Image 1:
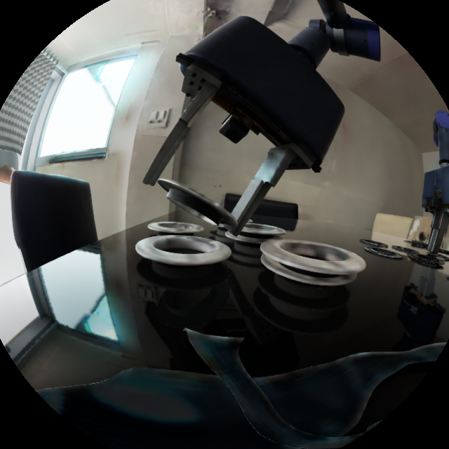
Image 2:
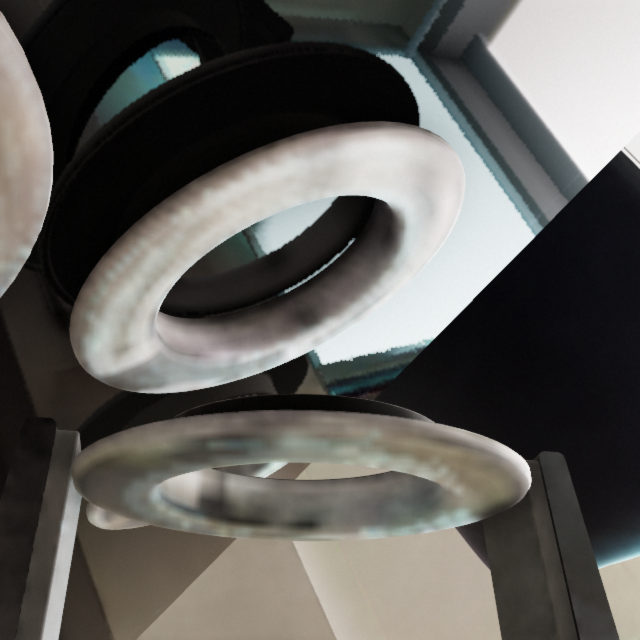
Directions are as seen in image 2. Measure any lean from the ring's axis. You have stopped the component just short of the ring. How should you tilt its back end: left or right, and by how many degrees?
Right, 26°
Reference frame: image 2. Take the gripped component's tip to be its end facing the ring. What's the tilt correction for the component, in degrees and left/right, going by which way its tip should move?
26° left
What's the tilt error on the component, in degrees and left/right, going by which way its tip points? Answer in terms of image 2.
26° right
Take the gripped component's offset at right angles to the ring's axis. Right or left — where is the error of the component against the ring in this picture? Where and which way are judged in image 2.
Left
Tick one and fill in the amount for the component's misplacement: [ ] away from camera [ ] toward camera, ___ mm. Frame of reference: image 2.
Away from camera, 5.7 mm
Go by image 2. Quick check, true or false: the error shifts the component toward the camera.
False
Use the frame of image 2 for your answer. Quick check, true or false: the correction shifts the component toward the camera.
True
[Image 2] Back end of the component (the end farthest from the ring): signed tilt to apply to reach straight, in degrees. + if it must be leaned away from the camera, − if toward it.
6°
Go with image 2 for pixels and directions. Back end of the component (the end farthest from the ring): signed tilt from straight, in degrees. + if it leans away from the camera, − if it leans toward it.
-6°
